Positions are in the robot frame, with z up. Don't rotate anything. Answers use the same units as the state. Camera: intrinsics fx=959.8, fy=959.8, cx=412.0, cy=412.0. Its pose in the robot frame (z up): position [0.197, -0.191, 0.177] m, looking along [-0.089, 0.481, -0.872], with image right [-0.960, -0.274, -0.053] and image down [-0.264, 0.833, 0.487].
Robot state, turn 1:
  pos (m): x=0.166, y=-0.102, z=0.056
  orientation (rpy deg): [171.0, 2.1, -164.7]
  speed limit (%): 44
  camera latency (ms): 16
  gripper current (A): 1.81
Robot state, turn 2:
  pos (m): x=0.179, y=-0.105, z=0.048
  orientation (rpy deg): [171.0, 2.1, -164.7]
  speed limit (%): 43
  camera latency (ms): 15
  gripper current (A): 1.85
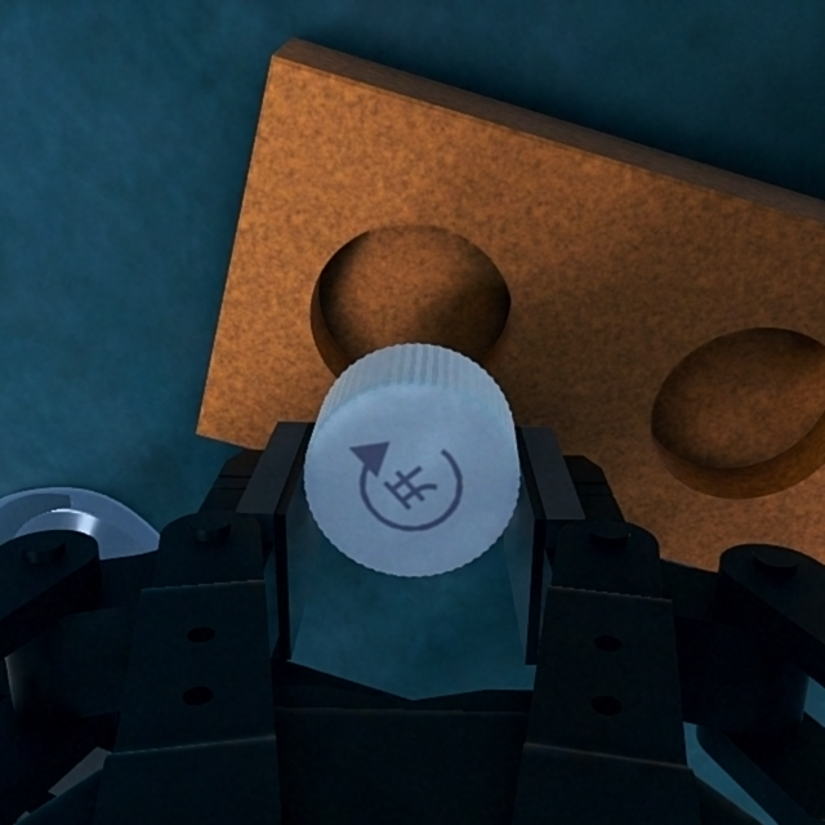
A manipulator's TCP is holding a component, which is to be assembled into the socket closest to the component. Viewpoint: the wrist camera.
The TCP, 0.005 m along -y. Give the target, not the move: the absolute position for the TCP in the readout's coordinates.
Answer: x=0.179, y=-0.110, z=0.048

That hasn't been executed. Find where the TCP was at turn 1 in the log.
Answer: x=0.166, y=-0.102, z=0.056

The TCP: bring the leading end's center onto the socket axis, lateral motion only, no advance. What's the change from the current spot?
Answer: x=0.005, y=-0.009, z=0.000
